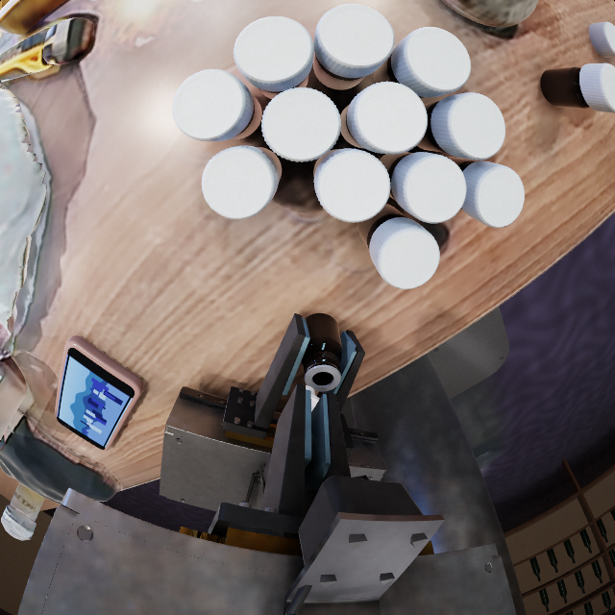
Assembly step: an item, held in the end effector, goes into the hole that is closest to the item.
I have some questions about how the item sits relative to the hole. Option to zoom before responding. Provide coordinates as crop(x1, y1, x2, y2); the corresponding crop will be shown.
crop(240, 360, 340, 460)
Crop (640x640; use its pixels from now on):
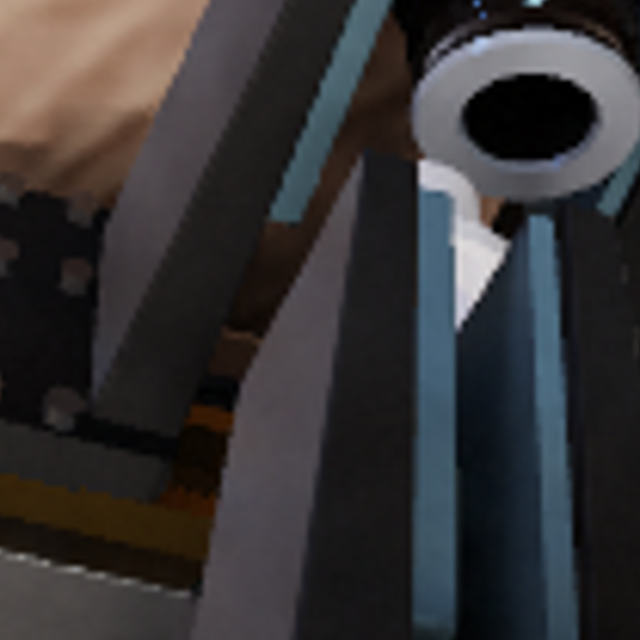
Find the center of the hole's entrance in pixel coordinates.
(529, 124)
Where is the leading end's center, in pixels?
(417, 206)
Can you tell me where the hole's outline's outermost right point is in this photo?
(597, 120)
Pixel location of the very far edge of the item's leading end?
(420, 250)
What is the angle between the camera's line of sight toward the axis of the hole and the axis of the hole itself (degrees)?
45
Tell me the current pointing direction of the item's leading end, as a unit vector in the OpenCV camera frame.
[-0.02, -0.44, 0.90]
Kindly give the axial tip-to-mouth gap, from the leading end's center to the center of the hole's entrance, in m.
0.0026
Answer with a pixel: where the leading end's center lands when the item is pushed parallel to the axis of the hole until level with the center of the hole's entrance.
(417, 183)
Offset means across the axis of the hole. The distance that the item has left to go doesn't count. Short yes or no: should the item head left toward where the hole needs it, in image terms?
No
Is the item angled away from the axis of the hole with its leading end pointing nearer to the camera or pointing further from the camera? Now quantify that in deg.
5° further
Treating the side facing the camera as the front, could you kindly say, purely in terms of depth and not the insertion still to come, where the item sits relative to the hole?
Behind it
